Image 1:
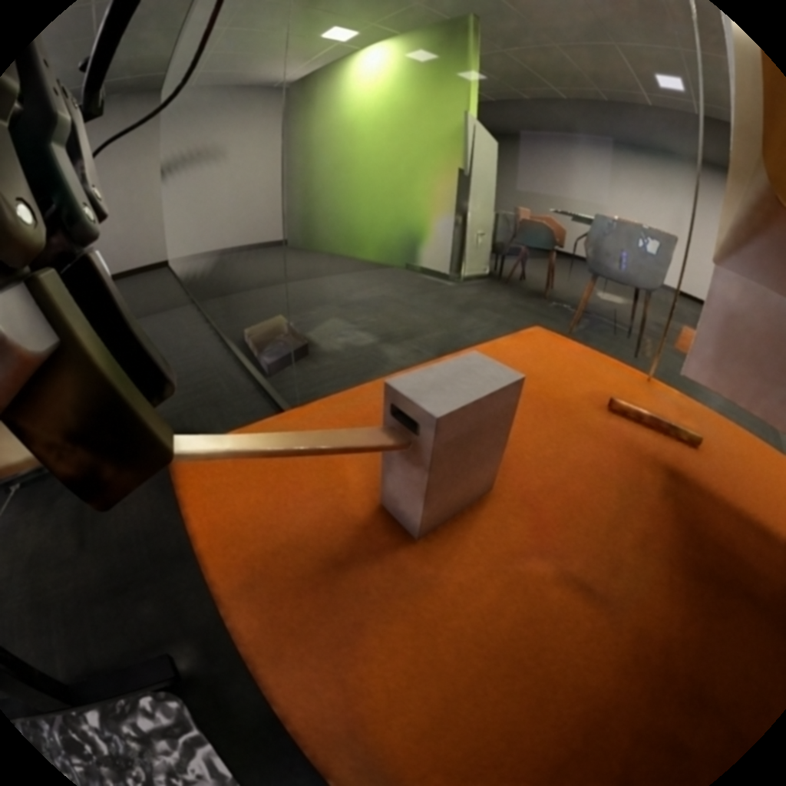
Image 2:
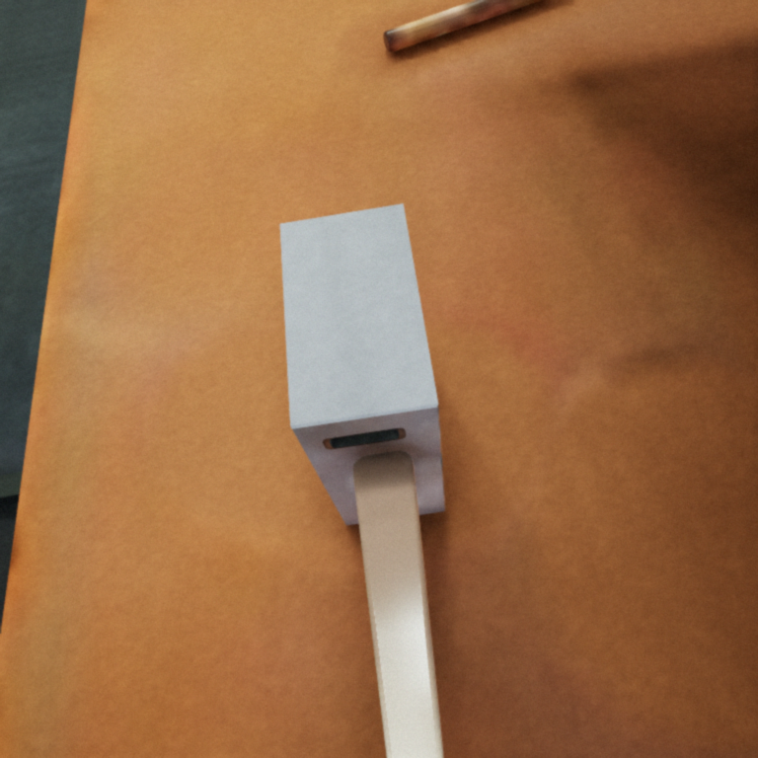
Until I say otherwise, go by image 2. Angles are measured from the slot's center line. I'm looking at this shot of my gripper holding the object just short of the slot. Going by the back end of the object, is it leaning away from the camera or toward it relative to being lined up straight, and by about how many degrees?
Toward the camera, 21°

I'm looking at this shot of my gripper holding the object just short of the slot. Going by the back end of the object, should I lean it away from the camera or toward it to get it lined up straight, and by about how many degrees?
Away from the camera, 21°

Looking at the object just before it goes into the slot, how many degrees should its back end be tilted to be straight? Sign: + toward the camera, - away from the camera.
-21°

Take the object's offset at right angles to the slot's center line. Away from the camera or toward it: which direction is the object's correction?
Toward the camera.

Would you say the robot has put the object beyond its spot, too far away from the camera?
Yes

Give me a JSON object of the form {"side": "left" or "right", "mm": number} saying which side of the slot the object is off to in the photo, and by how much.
{"side": "right", "mm": 2.9}
